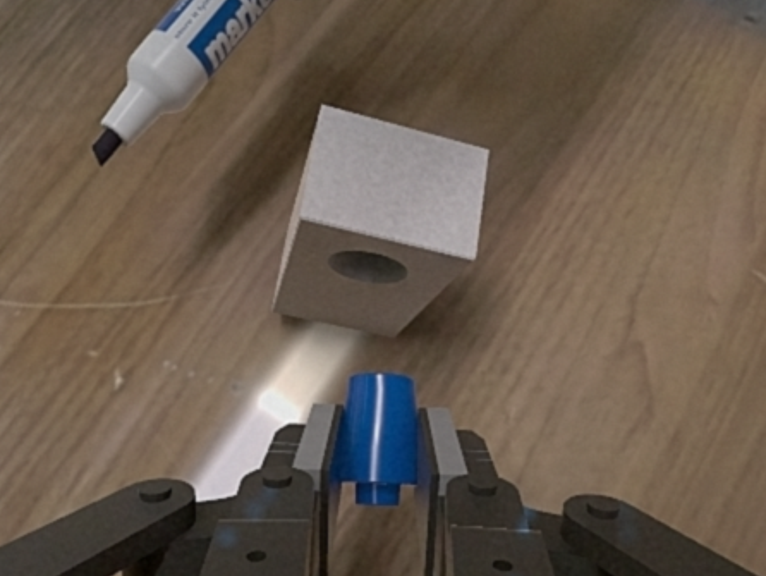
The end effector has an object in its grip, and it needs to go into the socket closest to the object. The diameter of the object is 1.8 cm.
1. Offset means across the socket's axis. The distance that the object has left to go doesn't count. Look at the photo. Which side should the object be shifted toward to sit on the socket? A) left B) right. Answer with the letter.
A

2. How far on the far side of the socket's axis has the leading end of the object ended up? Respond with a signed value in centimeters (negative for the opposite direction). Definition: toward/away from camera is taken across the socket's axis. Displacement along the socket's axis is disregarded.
-0.59

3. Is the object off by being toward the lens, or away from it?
Toward the lens, 5.9 mm.

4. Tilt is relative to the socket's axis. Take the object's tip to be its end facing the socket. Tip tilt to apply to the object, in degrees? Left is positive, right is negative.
-6°

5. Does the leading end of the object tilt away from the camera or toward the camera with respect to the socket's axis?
Toward
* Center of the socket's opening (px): (367, 267)
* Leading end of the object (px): (382, 378)
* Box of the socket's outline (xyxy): [327, 250, 407, 283]
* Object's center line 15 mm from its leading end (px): (379, 444)
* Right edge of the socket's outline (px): (407, 274)
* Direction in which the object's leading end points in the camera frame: [0.04, -0.97, 0.22]
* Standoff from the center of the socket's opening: 2.85 cm
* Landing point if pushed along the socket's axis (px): (399, 264)
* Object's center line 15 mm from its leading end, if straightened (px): (372, 443)
